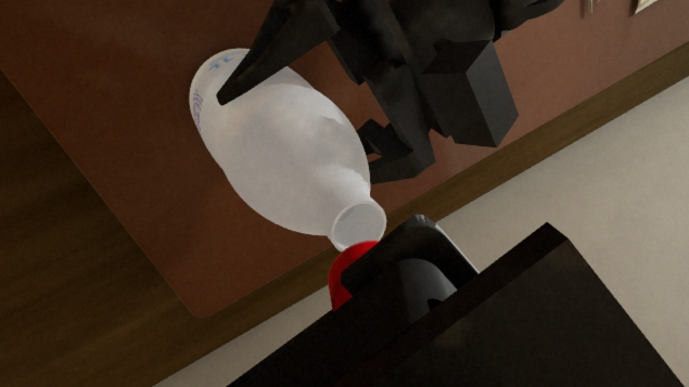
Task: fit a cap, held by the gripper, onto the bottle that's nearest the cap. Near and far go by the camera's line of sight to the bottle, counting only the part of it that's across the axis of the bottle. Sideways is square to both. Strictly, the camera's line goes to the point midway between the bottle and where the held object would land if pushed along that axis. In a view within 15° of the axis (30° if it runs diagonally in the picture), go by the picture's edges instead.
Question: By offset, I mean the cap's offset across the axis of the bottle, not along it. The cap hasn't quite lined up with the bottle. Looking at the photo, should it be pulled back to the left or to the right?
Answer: It should be pulled back to the right.

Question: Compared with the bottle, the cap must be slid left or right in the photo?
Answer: Right

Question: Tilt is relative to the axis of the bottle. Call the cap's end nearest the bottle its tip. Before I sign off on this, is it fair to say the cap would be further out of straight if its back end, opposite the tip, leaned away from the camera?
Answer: No

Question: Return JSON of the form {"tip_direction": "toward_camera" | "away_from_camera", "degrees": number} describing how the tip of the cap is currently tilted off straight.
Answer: {"tip_direction": "away_from_camera", "degrees": 9.7}

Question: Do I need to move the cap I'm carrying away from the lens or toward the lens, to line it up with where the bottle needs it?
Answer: I need to move it toward the lens.

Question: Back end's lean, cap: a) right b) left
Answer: b
